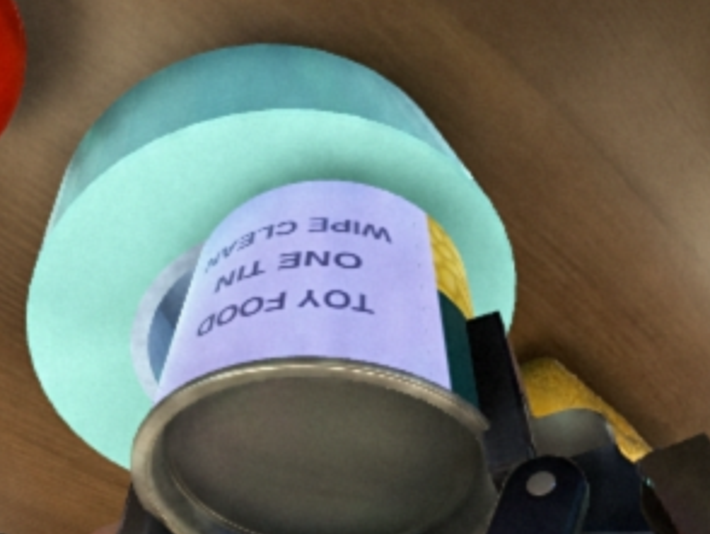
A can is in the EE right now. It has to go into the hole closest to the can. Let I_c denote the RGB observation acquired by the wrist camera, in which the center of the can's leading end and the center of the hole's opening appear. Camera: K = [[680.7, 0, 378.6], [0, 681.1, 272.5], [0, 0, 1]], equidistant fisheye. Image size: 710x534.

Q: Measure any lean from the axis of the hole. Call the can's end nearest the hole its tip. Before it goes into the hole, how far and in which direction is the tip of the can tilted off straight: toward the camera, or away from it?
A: 2° away from the camera

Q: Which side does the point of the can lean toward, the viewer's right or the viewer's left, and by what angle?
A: The viewer's right, 12°

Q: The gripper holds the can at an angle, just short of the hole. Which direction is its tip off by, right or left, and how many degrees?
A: Right, 12 degrees

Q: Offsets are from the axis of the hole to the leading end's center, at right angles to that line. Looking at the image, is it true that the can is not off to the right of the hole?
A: No

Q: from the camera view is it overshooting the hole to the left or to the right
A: to the right

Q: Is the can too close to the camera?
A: Yes.

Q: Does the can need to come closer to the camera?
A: No.
